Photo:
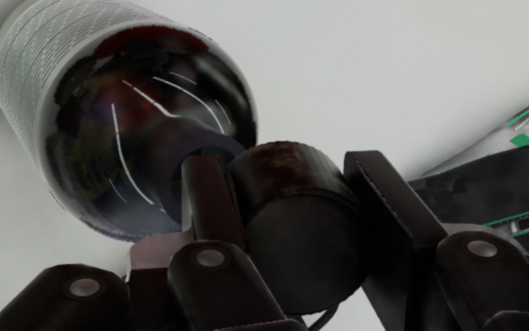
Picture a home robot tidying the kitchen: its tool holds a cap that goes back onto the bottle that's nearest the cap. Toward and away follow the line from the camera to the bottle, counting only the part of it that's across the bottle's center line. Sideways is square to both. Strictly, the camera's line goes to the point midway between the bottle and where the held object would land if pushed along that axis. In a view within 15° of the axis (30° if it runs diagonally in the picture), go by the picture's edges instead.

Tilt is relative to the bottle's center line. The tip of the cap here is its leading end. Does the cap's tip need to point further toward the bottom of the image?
Yes
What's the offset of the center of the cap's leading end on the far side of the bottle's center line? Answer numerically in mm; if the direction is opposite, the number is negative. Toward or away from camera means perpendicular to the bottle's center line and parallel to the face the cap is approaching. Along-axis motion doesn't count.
3.8
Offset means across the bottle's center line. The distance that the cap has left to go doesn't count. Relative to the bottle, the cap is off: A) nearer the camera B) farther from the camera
B
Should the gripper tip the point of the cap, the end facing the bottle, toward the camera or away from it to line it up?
Toward the camera
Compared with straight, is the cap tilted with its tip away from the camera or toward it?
It's tilted with its tip away from the camera.
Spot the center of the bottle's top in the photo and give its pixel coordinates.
x=207, y=182
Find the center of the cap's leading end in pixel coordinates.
x=278, y=201
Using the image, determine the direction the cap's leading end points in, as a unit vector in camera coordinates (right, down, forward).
[-0.03, -0.35, 0.94]
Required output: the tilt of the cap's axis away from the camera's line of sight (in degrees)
31 degrees
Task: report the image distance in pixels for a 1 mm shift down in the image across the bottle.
4.6
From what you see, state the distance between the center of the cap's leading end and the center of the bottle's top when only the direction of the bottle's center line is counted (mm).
19.8 mm
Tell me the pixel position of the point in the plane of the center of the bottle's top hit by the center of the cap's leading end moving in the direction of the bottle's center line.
x=236, y=169
